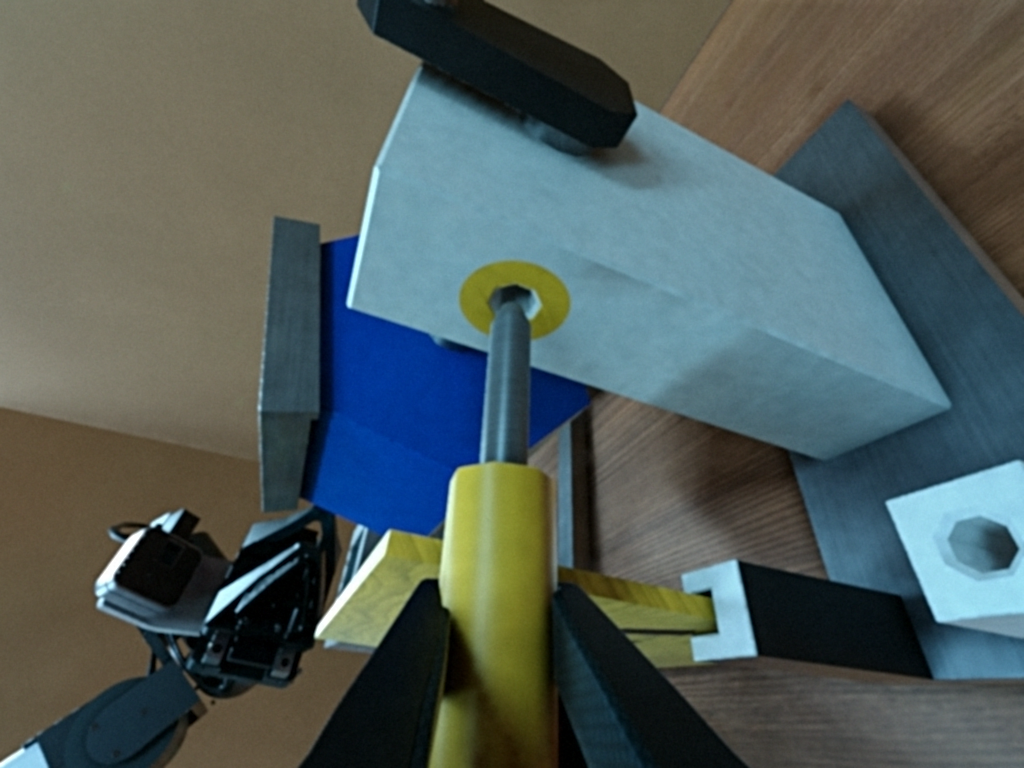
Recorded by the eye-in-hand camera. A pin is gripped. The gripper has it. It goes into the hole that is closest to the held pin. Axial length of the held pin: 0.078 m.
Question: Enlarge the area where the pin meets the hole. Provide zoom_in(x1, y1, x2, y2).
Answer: zoom_in(370, 140, 680, 450)
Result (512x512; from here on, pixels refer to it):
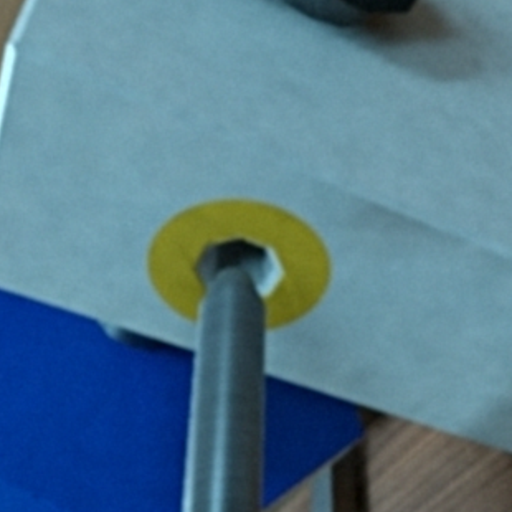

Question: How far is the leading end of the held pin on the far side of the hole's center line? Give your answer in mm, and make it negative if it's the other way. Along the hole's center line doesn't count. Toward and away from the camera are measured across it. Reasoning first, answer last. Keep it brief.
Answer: Leading end at x=235, y=277, hole at x=238, y=272
Gap along the axis ≈ 10.3 mm
Pushed straight in, it lands at x=239, y=220
Its miss has a component of 51.5 px to the near side
Scale that way ≈ 5.51 px/mm
Offset = 51.5 / 5.51 = 9.3 mm
=> -9.3

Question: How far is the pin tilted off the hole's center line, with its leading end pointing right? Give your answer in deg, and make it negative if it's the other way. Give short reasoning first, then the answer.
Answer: Leading end at x=235, y=277
20 mm back along its center line: x=227, y=418
If it were straight, that would be at x=224, y=409
The difference has a component of 3.9 px right
At about 9.21 px/mm, that's 3.9 / 9.21 = 0.4 mm
Its tail end leans asin(0.4 / 20) = 1° that way, so its leading end points left
=> -1

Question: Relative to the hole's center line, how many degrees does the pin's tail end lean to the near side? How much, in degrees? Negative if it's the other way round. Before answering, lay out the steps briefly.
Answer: If it were straight, the pin would be seen about 45° from end-on
It's seen about 50° from end-on
Its tail end leans 50 - 45 = 5° to the far side, so its leading end points to the near side
=> -5

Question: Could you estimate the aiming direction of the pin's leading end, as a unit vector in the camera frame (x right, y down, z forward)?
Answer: [0.04, -0.86, 0.51]
